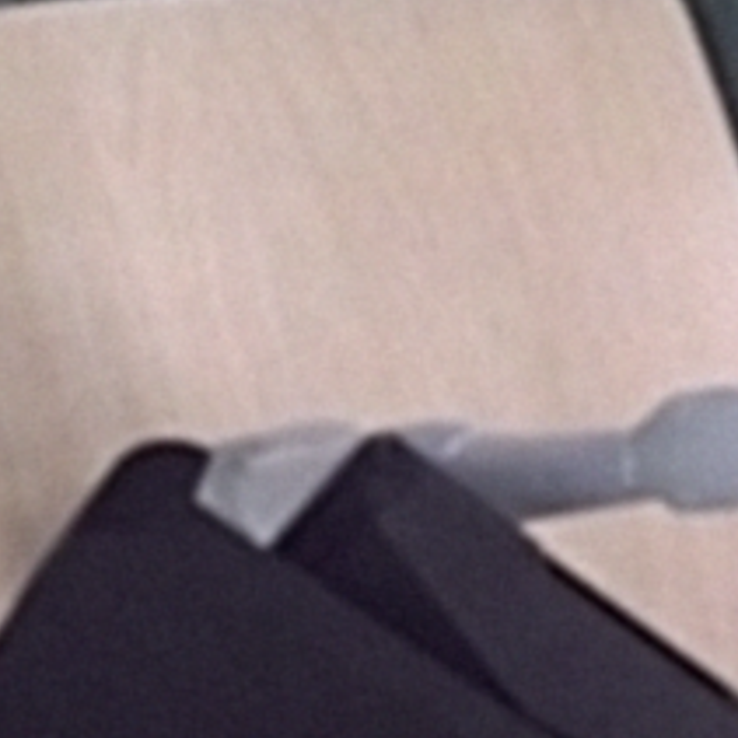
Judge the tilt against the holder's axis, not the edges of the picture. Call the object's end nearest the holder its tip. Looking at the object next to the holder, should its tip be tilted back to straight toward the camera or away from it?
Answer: Its tip should be tilted back toward the camera.
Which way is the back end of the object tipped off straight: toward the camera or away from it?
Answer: The back end is tipped toward the camera.
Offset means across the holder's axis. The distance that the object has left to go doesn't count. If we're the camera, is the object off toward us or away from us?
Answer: toward us
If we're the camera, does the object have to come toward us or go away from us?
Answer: away from us
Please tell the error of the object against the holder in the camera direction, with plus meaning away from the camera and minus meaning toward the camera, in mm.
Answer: -2.6 mm
